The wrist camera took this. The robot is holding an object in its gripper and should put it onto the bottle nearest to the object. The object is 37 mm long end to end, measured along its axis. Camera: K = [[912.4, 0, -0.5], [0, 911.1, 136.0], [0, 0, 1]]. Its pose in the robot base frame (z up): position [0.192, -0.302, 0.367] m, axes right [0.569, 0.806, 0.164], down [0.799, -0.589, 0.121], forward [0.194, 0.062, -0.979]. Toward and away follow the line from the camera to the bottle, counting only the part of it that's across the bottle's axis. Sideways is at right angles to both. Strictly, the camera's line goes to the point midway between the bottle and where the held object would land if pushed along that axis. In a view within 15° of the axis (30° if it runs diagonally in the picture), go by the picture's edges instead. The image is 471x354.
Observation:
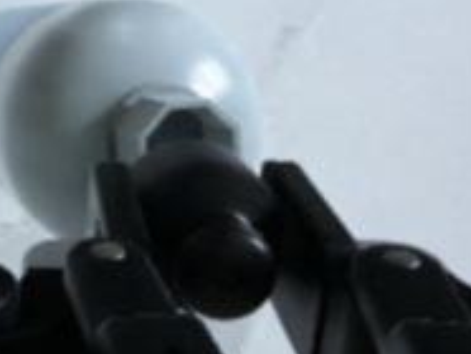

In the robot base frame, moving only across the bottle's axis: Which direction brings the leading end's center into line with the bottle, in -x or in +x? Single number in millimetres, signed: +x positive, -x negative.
-5.6
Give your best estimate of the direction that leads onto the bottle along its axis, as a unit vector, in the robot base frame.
[0.00, 0.00, -1.00]
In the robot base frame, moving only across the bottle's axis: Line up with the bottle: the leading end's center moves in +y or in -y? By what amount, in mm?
8.1 mm +y
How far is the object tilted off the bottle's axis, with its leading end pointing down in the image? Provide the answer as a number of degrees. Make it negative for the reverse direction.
-10
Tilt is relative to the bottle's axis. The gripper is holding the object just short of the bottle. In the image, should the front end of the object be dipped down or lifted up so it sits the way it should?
down
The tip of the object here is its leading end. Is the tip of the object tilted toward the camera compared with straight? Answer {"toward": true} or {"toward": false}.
{"toward": false}
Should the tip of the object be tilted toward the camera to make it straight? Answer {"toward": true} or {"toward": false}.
{"toward": true}
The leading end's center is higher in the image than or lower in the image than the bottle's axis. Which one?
Lower
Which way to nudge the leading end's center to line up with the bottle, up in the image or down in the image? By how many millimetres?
9.9 mm up
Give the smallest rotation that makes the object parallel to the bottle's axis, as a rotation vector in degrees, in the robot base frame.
[-12, 1, 0]
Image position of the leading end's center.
[186, 206]
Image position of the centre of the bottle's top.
[190, 153]
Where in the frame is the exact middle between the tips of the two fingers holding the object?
[188, 206]
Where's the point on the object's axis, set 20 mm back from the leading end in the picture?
[207, 242]
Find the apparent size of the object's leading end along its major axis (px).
145
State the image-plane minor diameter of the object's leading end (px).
135
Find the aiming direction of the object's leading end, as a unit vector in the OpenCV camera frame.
[0.02, -0.23, 0.97]
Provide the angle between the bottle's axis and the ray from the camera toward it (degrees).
23
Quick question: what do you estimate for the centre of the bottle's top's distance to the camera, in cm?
18.5 cm
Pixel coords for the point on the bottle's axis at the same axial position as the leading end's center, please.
[204, 158]
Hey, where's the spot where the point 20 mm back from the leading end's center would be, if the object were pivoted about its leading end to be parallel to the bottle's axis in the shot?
[228, 229]
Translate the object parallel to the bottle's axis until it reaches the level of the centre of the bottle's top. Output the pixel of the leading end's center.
[173, 199]
